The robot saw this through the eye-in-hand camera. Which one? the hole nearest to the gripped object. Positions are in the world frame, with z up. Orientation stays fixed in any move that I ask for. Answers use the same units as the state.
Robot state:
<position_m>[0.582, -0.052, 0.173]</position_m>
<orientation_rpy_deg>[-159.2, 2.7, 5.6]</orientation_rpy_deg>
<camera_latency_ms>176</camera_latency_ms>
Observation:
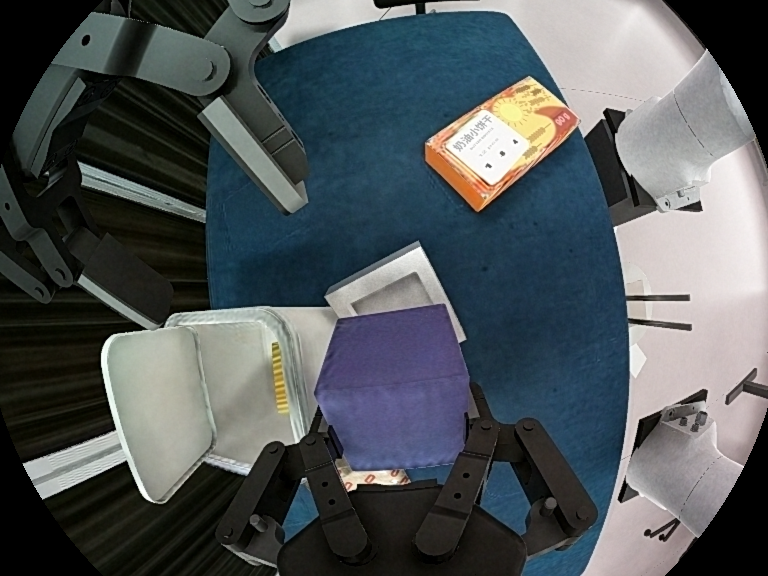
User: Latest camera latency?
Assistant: 176 ms
